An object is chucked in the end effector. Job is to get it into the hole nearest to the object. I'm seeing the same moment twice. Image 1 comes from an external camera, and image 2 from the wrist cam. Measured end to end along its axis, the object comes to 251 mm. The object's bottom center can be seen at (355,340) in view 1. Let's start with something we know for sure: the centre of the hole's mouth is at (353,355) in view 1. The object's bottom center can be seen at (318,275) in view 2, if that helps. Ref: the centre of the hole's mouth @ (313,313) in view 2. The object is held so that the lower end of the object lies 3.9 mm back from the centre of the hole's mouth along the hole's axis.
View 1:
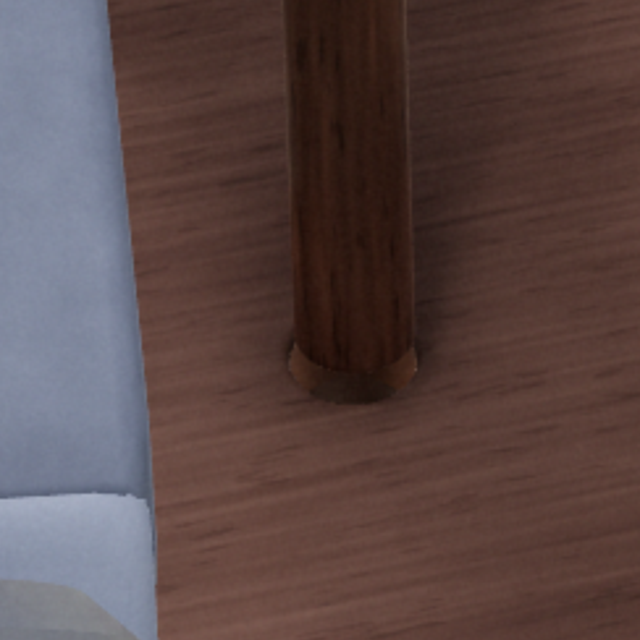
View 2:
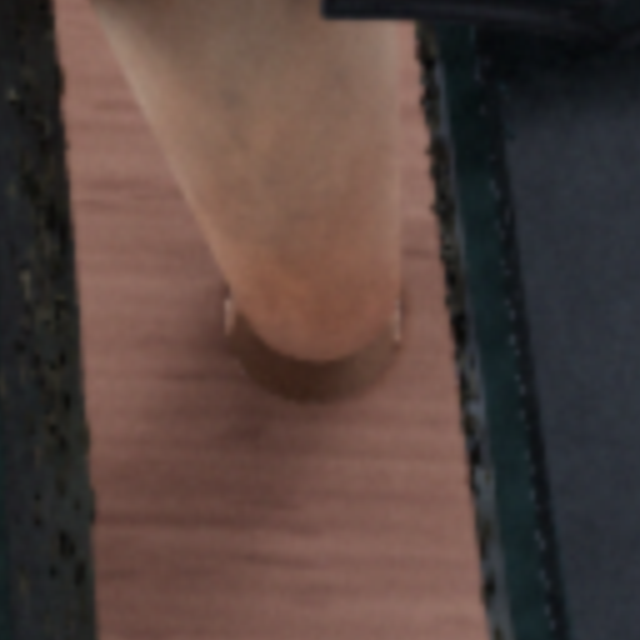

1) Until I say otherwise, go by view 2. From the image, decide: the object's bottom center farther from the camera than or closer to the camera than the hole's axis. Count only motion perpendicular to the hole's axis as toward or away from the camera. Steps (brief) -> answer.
View 2: bottom at (318,275), hole at (313,313)
View 1: bottom at (355,340), hole at (353,355)
Let g be the gap along the axis, d the offset away from view 2's camera, and s the offset to the right in view 2
s ≈ 0.3 mm
In view 2 it looks 2.6 mm out along the axis: 0.26 g + 0.97 d = 2.6
In view 1 it looks 1.5 mm out along the axis: 0.69 g - 0.7 d - 0.2 s = 1.5
Solving: g = 3.9 mm, d = 1.6 mm
Answer: Farther
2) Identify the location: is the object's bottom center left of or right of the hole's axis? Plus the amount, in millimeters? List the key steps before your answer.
Bottom at (318,275), hole at (313,313)
Gap along the axis ≈ 3.9 mm
Pushed straight in, it lands at (317,290)
Its miss has a component of 4.0 px right
Scale that way ≈ 13.75 px/mm
Offset = 4.0 / 13.75 = 0.3 mm
Answer: Right, 0.3 mm
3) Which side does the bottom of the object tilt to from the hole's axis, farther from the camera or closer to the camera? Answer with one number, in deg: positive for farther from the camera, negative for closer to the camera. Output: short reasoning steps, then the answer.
If it were straight, the object would be seen about 16° from end-on
It's seen about 6° from end-on
Its rear end leans 16 - 6 = 10° closer to the camera, so its bottom points farther from the camera
Answer: 10
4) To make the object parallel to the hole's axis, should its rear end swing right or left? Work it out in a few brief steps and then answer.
Bottom at (318,275)
50 mm back along its center line: (297,189)
If it were straight, that would be at (325,39)
The difference has a component of 23.4 px left
At about 17.05 px/mm, that's 23.4 / 17.05 = 1.4 mm
Its rear end leans asin(1.4 / 50) = 2° that way, so its bottom points right
Answer: Right
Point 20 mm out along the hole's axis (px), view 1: (352,215)
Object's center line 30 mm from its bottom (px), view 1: (346,92)
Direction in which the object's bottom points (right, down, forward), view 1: [0.01, 0.77, 0.64]
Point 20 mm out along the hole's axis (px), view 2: (315,233)
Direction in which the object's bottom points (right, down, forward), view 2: [-0.01, 0.33, 0.94]
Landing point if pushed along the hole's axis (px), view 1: (355,367)
